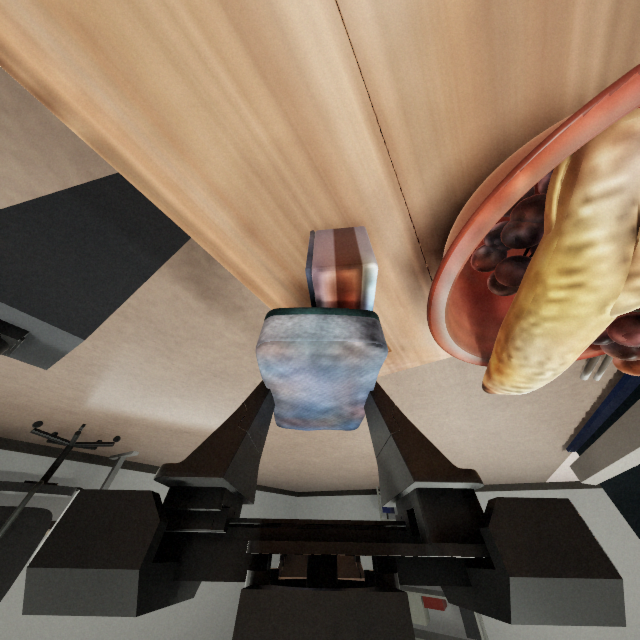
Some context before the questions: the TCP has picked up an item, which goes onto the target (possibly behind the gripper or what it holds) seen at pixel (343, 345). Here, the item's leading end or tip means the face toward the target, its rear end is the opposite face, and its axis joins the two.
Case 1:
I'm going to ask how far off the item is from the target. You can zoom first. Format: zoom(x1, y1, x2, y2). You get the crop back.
zoom(200, 210, 430, 440)
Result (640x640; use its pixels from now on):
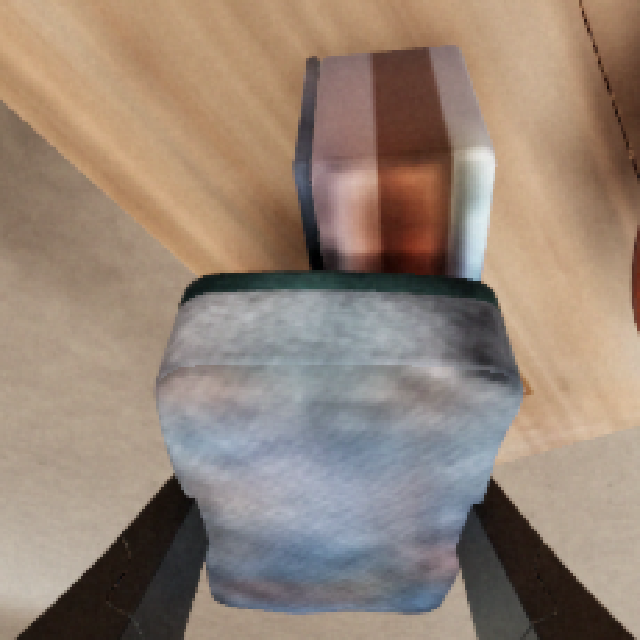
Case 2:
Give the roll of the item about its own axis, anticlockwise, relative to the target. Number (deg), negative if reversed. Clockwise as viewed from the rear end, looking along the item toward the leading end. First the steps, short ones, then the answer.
Across its leading end, its midline runs from (207, 425) to (460, 430)
Matched to the target, that would run from (210, 434) to (462, 422)
So it's rolled about 7° clockwise
Final answer: -7
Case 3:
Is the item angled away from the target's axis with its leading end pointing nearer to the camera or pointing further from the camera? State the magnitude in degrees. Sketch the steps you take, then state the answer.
If it were straight, the item would be seen about 58° from end-on
It's seen about 54° from end-on
Its rear end leans 58 - 54 = 4° nearer to the camera, so its leading end points further from the camera
Final answer: Further, 4°
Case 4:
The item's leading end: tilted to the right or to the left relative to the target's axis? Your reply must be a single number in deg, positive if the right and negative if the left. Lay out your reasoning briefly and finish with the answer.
Leading end at (334, 428)
20 mm back along its center line: (333, 498)
If it were straight, that would be at (332, 500)
The difference has a component of 1.0 px to the right
At about 4.2 px/mm, that's 1.0 / 4.2 = 0.2 mm
Its rear end leans asin(0.2 / 20) = 1° that way, so its leading end points to the left
Final answer: -1
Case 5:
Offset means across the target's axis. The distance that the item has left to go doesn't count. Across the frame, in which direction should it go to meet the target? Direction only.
right
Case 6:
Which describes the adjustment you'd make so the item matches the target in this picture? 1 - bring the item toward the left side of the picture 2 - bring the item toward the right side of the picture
2
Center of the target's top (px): (400, 377)
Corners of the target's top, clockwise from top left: (289, 166), (499, 150), (460, 492), (348, 495)
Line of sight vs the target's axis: 53°
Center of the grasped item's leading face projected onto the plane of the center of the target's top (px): (335, 383)
